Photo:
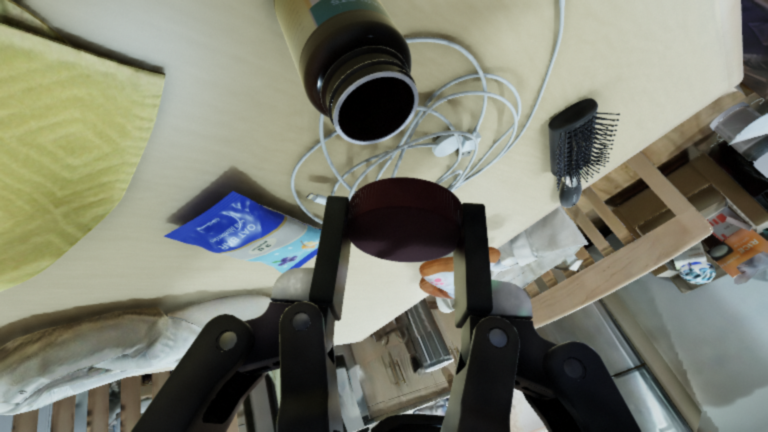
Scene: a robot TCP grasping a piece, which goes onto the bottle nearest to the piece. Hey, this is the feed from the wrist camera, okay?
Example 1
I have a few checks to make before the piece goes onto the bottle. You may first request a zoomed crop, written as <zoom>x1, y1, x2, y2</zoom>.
<zoom>230, 0, 560, 330</zoom>
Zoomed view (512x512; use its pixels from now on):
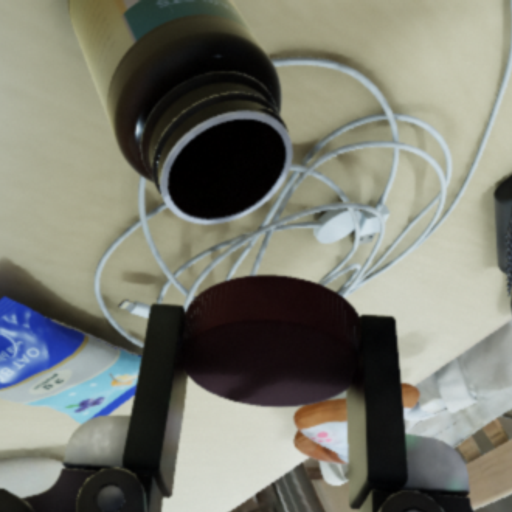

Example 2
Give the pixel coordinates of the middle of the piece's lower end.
(271, 329)

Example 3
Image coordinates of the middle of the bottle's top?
(228, 173)

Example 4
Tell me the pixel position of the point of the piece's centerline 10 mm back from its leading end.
(269, 366)

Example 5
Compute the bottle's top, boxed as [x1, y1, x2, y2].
[160, 112, 293, 224]

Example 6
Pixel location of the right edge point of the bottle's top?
(292, 141)

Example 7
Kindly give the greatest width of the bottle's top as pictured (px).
142 px

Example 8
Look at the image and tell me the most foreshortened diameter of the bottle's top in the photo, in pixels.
101 px

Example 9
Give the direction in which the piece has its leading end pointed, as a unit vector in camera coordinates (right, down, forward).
[0.08, -0.84, 0.53]

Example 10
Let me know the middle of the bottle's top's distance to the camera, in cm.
15.0 cm

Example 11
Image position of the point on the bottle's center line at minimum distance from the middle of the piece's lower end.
(290, 296)

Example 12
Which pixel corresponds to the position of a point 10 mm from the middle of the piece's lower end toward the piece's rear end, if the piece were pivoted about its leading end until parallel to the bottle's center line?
(288, 364)

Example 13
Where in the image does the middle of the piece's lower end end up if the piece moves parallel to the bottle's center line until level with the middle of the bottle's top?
(216, 210)

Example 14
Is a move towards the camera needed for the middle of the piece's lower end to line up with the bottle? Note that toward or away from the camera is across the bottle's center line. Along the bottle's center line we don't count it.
yes

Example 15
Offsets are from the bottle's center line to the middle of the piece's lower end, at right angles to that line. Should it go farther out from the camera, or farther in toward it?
Farther in toward the camera, 10 mm.

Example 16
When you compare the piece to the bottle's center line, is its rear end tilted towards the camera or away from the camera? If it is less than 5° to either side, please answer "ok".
towards

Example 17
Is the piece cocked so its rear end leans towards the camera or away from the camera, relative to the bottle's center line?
towards

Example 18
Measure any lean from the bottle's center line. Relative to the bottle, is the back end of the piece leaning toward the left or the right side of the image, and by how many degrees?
Toward the left side, 23 degrees

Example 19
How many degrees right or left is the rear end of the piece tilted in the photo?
23° left.
